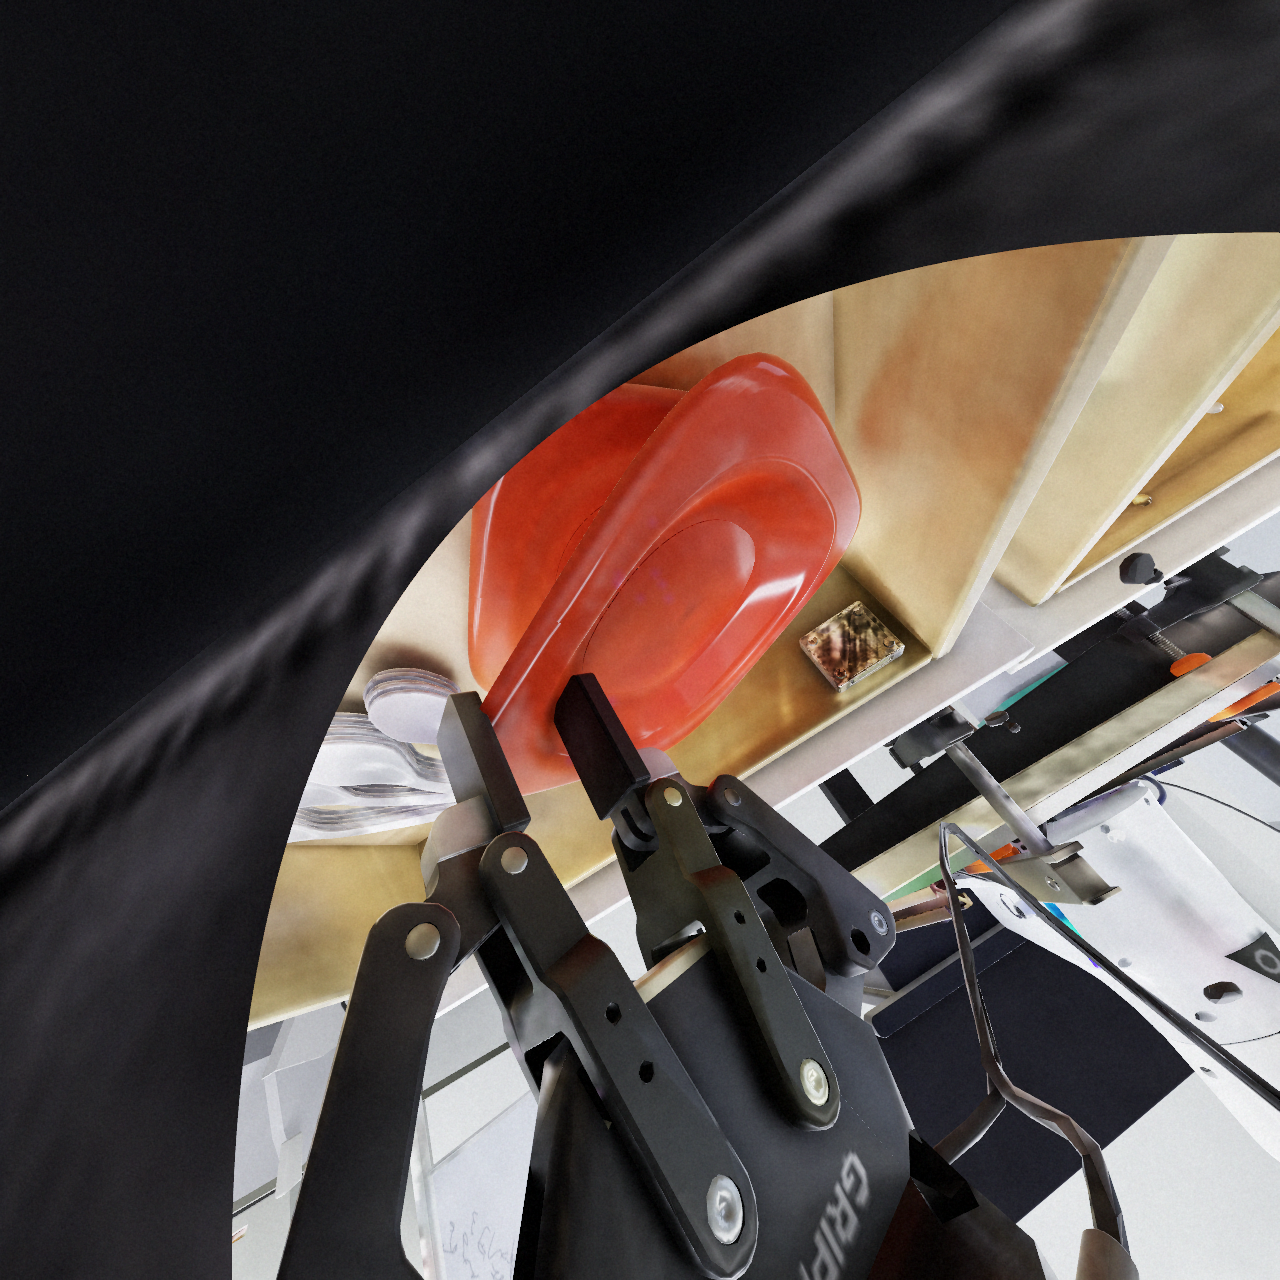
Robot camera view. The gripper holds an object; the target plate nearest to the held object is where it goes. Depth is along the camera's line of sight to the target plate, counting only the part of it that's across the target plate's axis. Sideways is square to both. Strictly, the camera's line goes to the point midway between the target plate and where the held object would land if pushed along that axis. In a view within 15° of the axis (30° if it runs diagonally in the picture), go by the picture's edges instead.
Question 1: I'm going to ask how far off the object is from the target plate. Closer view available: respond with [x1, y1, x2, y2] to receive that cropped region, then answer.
[430, 290, 1050, 910]
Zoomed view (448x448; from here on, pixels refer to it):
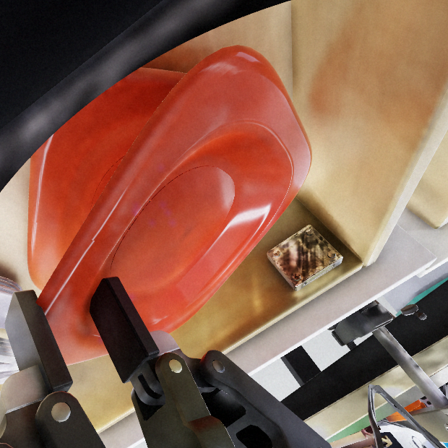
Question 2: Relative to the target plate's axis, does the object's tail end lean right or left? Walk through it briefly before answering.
Leading end at (176, 234)
10 mm back along its center line: (189, 246)
If it were straight, that would be at (185, 248)
The difference has a component of 3.9 px right
At about 2.0 px/mm, that's 3.9 / 2.0 = 2.0 mm
Its tail end leans asin(2.0 / 10) = 12° that way, so its leading end points left
Final answer: right
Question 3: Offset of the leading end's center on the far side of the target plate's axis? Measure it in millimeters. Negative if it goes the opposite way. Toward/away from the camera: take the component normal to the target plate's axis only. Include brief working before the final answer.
Leading end at (176, 234), target plate at (160, 211)
Gap along the axis ≈ 34.6 mm
Pushed straight in, it lands at (147, 192)
Its miss has a component of 22.7 px to the near side
Scale that way ≈ 1.05 px/mm
Offset = 22.7 / 1.05 = 21.6 mm
Final answer: -21.6
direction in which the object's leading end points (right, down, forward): [-0.61, -0.64, 0.46]
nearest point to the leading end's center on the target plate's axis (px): (187, 251)
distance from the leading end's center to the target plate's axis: 21.5 mm
